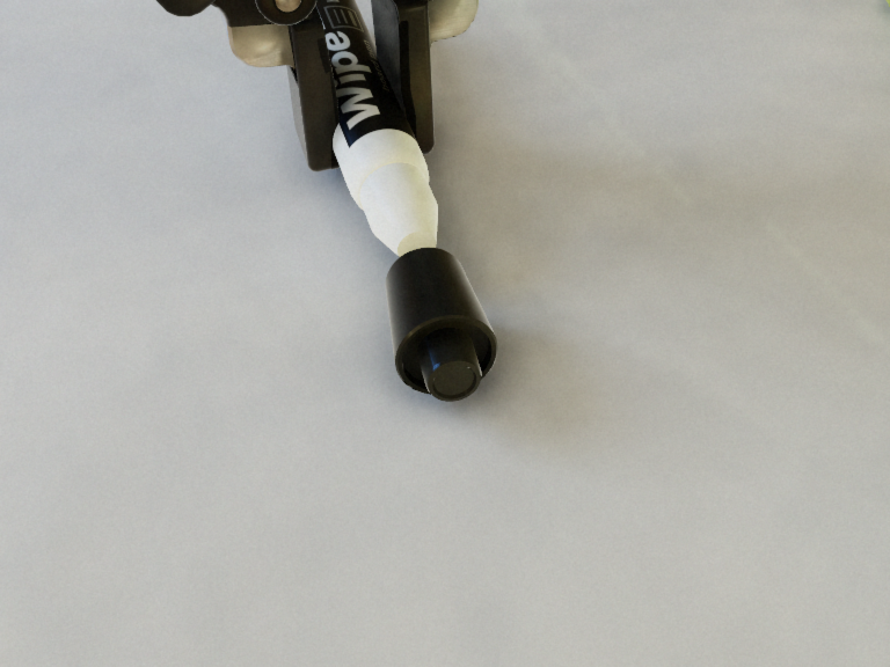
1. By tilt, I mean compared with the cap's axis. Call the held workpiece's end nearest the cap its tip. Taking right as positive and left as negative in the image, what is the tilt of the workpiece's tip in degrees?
4°

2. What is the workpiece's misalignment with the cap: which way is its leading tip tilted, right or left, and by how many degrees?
Right, 4 degrees

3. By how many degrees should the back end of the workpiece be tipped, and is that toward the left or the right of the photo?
4°, toward the right.

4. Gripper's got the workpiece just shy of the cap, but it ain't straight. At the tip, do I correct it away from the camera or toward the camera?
Toward
